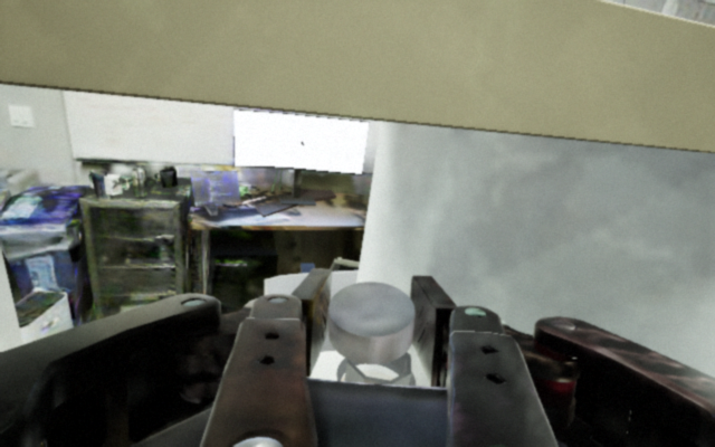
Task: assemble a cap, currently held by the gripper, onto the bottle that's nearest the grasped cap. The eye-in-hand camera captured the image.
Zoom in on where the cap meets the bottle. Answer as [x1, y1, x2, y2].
[290, 270, 430, 410]
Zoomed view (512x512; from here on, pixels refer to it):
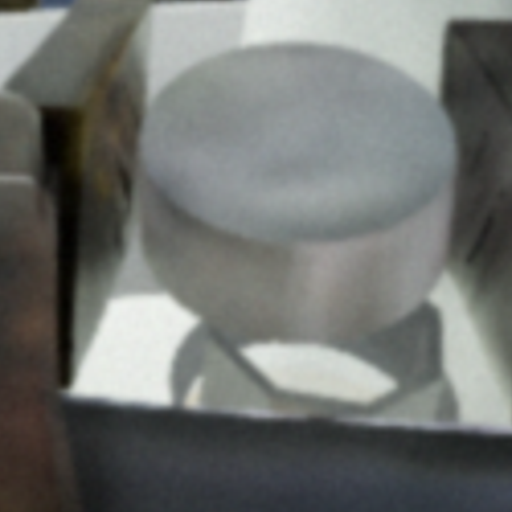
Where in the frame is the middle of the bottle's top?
x=327, y=323
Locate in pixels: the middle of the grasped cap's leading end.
x=294, y=229
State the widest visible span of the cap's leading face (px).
310
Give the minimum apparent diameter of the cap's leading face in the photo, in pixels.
213
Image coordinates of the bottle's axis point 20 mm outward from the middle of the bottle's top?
x=362, y=137
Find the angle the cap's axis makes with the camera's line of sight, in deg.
48
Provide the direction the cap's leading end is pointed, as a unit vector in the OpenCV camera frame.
[-0.01, 0.90, 0.44]
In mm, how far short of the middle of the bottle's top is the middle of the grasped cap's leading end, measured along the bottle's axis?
7.9 mm
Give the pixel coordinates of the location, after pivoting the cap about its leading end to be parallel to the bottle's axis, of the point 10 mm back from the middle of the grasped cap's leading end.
x=310, y=136
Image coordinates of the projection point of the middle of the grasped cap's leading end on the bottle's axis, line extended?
x=340, y=252
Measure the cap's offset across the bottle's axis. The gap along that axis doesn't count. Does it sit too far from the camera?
Yes.
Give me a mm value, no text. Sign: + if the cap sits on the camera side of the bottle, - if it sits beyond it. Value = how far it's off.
-1.9
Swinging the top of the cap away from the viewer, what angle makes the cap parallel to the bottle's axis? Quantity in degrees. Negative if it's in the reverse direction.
6
